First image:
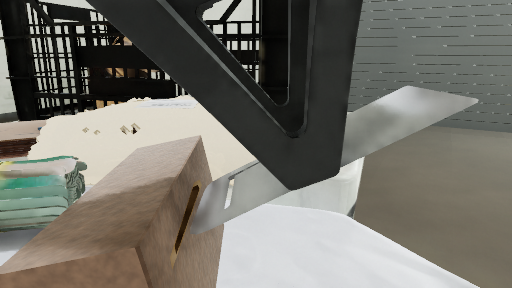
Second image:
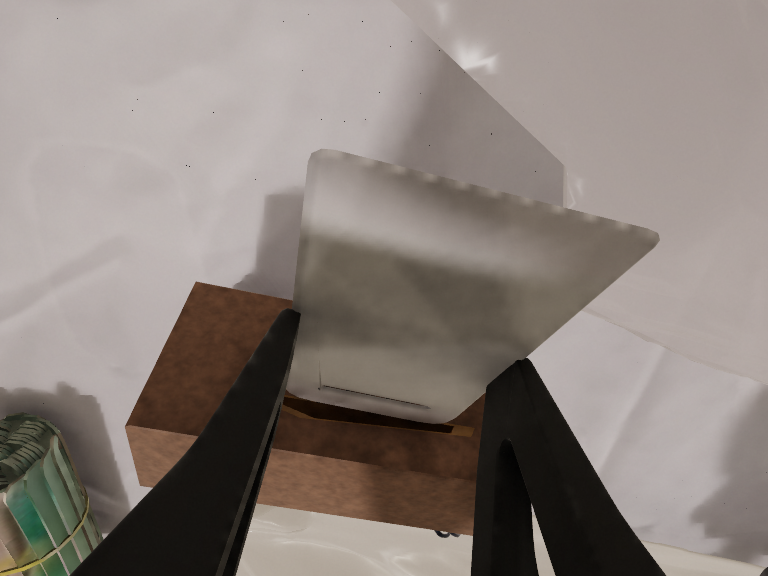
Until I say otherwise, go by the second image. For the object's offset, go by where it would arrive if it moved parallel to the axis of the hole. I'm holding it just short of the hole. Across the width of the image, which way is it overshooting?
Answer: To the left.

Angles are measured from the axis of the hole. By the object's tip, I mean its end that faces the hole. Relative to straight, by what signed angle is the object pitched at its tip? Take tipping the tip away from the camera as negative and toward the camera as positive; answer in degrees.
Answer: -15°

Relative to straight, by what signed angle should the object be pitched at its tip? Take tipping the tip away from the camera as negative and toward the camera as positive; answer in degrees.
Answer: +15°
